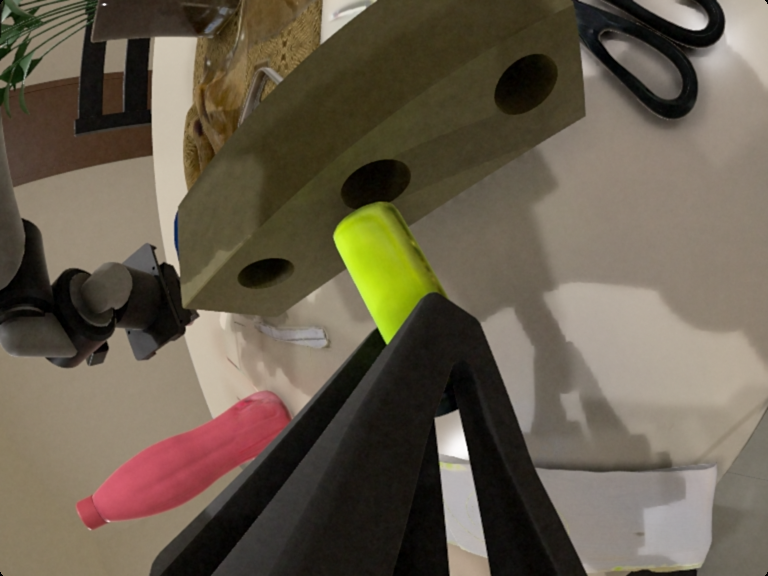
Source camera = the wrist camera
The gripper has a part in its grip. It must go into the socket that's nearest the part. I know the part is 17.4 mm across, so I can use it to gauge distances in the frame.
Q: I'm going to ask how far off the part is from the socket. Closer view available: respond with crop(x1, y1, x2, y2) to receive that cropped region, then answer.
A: crop(170, 70, 540, 440)
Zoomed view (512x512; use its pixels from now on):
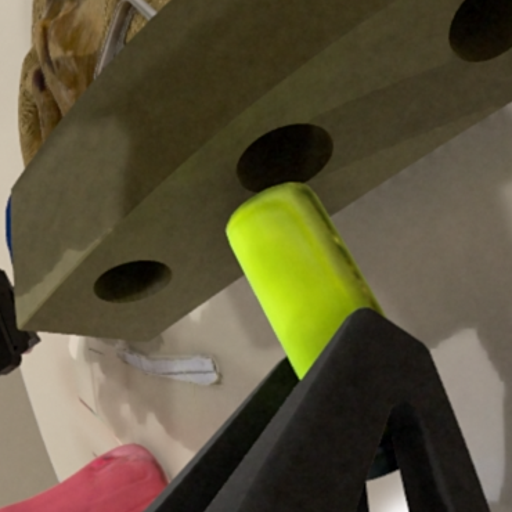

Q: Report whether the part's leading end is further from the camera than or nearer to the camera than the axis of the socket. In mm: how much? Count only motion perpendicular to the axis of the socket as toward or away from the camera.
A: 2 mm further

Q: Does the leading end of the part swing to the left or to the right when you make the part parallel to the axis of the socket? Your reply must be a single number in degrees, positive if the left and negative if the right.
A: -6

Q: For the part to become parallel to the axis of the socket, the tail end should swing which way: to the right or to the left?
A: left

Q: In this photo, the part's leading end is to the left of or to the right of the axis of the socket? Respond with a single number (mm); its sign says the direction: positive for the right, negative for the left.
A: -6

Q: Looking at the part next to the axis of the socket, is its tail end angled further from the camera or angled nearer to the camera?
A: further
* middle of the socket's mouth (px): (285, 161)
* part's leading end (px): (267, 208)
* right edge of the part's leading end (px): (309, 186)
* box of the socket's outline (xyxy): [235, 123, 333, 193]
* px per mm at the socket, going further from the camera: 3.3
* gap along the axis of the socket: 7 mm
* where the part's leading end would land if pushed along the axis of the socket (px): (256, 181)
